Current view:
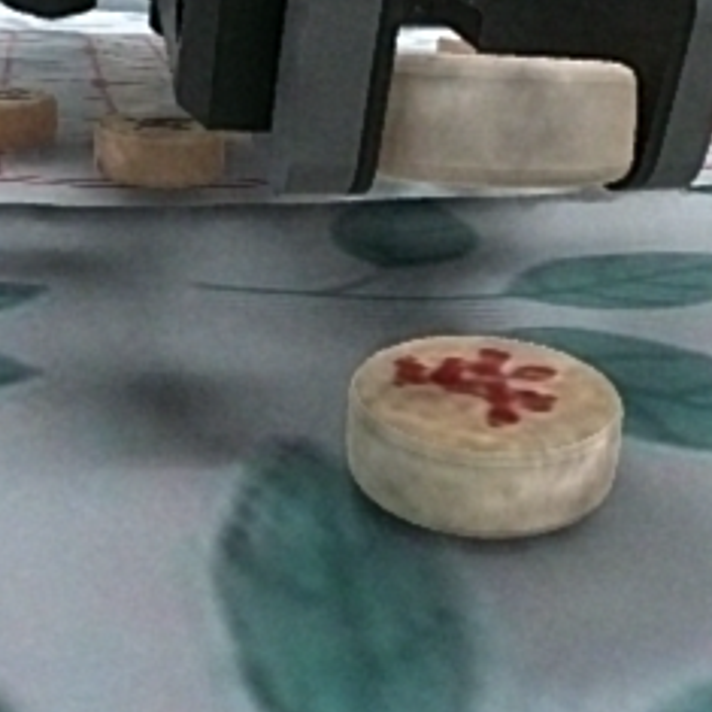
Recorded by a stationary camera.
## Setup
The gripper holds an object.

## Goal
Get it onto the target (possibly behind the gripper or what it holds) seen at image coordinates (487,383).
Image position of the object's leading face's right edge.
(629, 177)
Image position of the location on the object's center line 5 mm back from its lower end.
(485, 112)
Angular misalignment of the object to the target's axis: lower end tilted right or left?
right
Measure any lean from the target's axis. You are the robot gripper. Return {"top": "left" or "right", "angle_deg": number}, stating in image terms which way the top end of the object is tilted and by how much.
{"top": "left", "angle_deg": 2.8}
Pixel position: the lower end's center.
(482, 171)
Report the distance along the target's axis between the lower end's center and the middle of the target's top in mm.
20.0 mm
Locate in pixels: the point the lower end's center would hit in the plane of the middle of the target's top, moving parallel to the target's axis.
(464, 386)
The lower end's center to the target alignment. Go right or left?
right
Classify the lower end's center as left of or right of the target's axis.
left
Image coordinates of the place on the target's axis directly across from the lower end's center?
(507, 171)
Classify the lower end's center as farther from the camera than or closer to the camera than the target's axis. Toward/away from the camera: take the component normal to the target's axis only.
closer
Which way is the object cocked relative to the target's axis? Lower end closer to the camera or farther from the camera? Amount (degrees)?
closer, 6.7°
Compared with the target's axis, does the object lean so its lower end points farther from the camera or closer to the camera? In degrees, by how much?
closer, 6.7°
